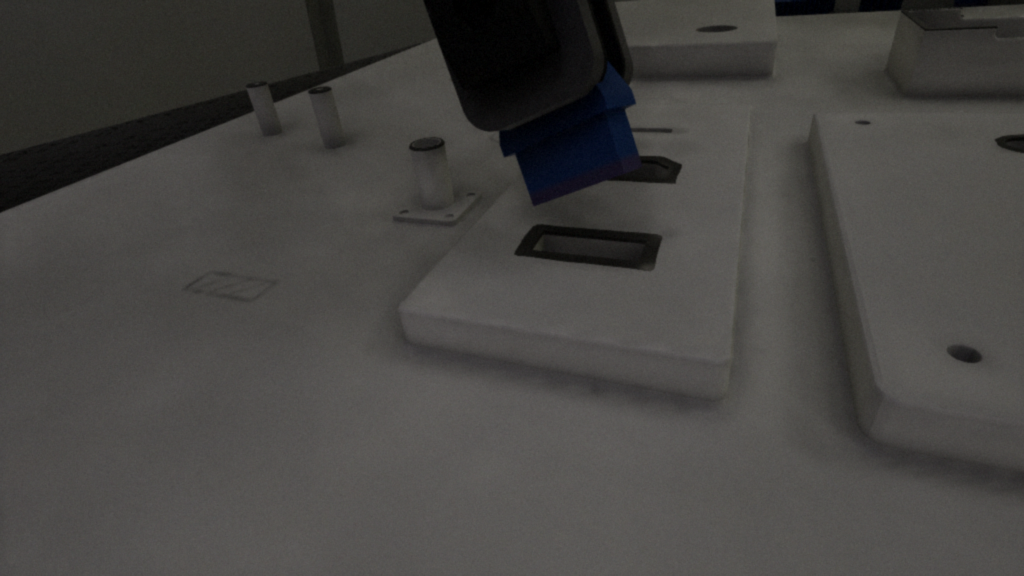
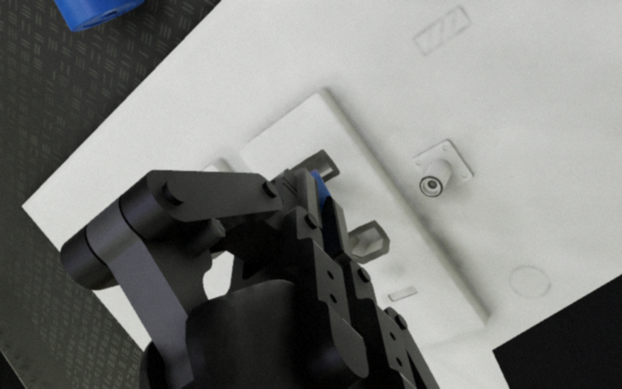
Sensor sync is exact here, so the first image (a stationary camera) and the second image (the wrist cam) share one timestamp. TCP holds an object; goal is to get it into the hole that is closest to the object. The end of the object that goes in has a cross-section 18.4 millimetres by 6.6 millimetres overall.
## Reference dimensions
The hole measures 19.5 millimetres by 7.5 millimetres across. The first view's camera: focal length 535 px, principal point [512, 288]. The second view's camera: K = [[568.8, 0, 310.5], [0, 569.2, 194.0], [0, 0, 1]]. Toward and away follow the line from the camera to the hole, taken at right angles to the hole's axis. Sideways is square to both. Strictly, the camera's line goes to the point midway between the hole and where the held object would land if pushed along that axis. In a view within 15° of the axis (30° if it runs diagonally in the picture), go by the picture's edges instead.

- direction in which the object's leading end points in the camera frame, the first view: [0.34, 0.93, 0.13]
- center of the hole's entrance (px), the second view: [311, 173]
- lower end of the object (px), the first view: [585, 187]
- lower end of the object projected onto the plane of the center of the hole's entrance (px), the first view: [587, 245]
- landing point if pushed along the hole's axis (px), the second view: [311, 173]
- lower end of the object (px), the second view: [299, 185]
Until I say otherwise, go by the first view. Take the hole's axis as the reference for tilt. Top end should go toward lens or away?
toward
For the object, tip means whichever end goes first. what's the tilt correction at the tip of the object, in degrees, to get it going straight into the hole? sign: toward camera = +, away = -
-23.0°
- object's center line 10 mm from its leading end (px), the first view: [566, 129]
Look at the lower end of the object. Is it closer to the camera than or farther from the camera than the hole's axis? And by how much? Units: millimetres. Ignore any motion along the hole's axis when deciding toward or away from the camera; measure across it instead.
0 mm
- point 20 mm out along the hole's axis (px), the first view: [585, 133]
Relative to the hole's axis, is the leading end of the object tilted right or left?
right
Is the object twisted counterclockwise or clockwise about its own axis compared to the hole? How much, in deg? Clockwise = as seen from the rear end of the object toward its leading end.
clockwise, 12.5°
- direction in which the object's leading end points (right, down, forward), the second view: [-0.06, -0.47, 0.88]
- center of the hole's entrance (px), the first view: [587, 245]
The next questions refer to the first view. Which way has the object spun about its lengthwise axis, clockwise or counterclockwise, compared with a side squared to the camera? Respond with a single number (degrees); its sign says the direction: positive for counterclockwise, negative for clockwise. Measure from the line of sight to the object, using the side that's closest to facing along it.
-31.5
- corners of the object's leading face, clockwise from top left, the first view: [533, 206], [553, 199], [643, 167], [624, 173]
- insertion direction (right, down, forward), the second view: [0.42, -0.46, 0.78]
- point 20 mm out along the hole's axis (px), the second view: [288, 196]
